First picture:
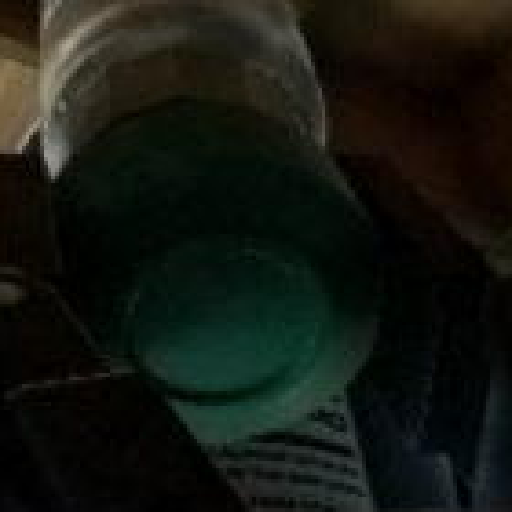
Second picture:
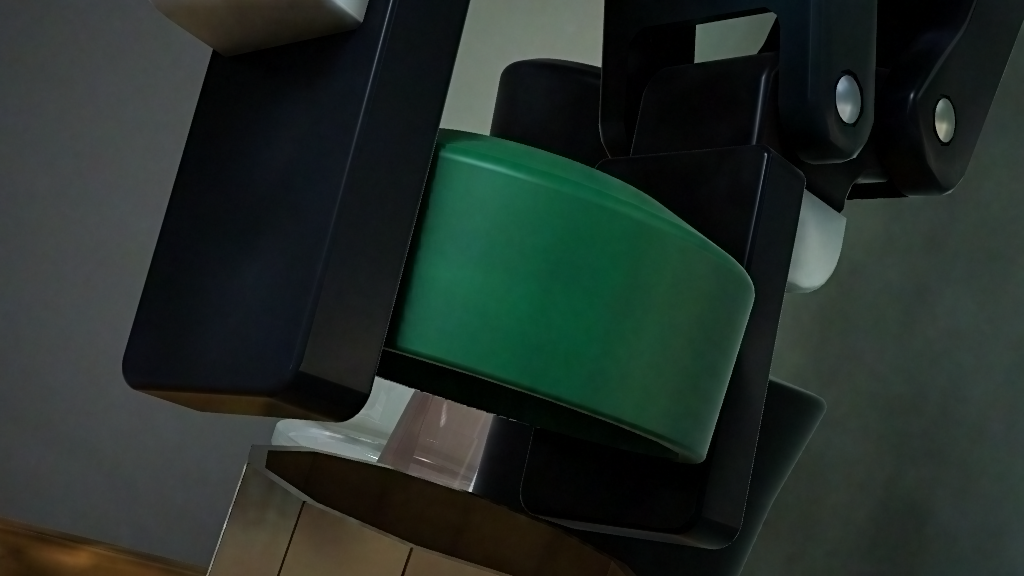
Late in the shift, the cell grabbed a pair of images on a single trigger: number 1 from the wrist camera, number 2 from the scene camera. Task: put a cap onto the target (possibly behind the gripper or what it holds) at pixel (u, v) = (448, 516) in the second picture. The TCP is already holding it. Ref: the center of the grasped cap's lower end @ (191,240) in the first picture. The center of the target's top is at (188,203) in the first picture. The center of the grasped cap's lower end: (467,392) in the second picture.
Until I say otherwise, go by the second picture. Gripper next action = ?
Swing the cap's tail end 8° nearer to the camera, pivoting on its leading end. Shift the cap 1.8 mm to the right and 0.9 mm nearer to the camera. Then slide it straight on.
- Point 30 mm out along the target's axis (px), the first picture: (210,363)
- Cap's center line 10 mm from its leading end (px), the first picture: (205,286)
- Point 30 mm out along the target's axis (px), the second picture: (566,175)
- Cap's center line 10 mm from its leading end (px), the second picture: (503,279)
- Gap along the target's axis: 10.2 mm
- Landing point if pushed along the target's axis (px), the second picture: (427,507)
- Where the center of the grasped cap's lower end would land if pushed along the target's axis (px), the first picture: (184,192)
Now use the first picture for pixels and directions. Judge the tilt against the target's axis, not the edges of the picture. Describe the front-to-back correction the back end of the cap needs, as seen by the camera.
Leaning away from the camera
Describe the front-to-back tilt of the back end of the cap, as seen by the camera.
Leaning toward the camera
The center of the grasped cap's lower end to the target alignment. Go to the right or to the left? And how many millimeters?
0.3 mm right
